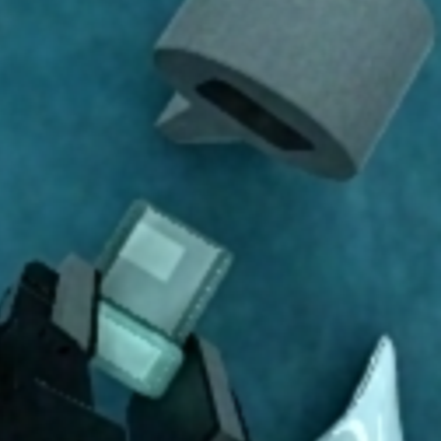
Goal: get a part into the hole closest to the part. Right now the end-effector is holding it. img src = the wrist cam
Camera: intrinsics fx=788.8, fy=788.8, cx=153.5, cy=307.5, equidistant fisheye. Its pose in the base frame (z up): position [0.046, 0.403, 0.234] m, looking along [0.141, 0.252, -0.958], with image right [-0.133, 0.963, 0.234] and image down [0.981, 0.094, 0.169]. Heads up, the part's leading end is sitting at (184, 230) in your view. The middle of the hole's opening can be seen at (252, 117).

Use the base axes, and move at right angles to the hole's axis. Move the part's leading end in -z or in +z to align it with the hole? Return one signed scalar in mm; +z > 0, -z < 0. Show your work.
Move right ≈ -0.1 mm, along [0.40, 0.88, 0.27]
Move away from the camera ≈ 2.6 mm, along [0.11, 0.24, -0.96]
z: -0.1 × 0.27 + 2.6 × -0.96 = -2.5 mm
Answer: -2.5
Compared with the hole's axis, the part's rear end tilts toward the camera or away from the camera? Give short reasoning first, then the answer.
If it were straight, the part would be seen about 85° from end-on
It's seen about 81° from end-on
Its rear end leans 85 - 81 = 4° toward the camera, so its leading end points away from the camera
Answer: toward
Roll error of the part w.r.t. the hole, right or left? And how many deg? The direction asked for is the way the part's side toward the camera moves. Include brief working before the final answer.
Across its leading end, its midline runs from (136, 202) to (231, 259)
Matched to the hole, that would run from (138, 200) to (228, 259)
So it's rolled about 15° left
Answer: left, 15°
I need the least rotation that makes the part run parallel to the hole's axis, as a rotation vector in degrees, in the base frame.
[2, 4, 1]
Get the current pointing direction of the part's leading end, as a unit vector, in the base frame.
[-0.90, 0.43, -0.07]
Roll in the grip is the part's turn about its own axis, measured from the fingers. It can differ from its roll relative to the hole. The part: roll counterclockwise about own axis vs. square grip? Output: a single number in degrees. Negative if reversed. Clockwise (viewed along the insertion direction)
16
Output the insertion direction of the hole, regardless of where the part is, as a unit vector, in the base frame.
[-0.91, 0.42, 0.00]
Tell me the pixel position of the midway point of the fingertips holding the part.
(114, 352)
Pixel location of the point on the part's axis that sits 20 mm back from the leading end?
(132, 315)
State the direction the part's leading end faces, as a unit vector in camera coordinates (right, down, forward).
[0.51, -0.86, 0.05]
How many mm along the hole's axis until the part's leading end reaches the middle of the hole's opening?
28.1 mm
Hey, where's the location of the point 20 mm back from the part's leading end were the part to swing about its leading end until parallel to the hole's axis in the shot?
(132, 315)
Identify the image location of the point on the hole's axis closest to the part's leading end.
(183, 230)
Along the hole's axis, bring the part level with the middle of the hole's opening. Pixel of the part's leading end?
(255, 114)
